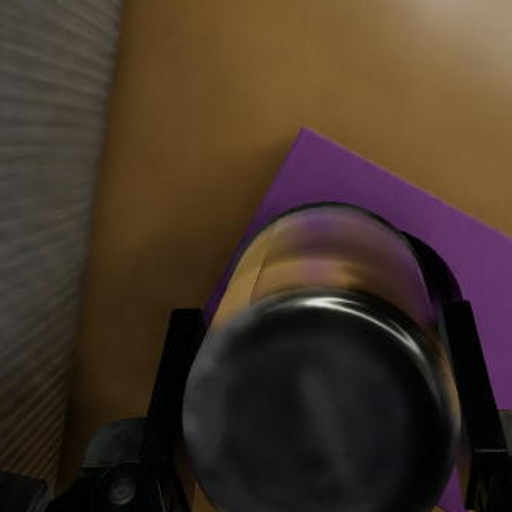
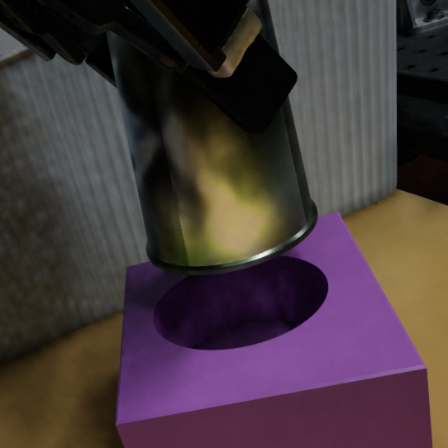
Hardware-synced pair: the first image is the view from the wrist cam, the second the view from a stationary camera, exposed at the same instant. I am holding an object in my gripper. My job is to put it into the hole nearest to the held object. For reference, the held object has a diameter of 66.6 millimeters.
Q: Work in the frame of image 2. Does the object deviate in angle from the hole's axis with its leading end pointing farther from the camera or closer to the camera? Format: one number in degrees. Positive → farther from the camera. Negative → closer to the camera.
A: +1

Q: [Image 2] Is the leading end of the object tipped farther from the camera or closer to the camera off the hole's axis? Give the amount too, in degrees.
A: 1° farther

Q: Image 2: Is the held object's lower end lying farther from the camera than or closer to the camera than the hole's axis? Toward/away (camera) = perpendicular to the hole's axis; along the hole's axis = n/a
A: farther

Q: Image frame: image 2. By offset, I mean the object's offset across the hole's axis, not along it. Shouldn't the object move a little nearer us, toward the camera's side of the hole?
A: Yes
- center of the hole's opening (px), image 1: [369, 319]
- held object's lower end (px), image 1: [327, 303]
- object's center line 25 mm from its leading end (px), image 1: [326, 325]
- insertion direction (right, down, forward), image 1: [0.08, -0.01, 1.00]
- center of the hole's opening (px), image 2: [236, 299]
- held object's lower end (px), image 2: [228, 230]
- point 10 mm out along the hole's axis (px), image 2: [231, 277]
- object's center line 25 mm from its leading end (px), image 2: [216, 173]
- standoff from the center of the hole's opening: 21.5 mm
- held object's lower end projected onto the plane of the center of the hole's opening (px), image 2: [238, 276]
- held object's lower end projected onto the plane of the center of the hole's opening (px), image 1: [330, 288]

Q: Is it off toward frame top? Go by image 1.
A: Yes

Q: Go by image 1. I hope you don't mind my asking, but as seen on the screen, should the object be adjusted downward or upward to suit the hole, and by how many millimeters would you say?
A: Downward, 10.9 mm
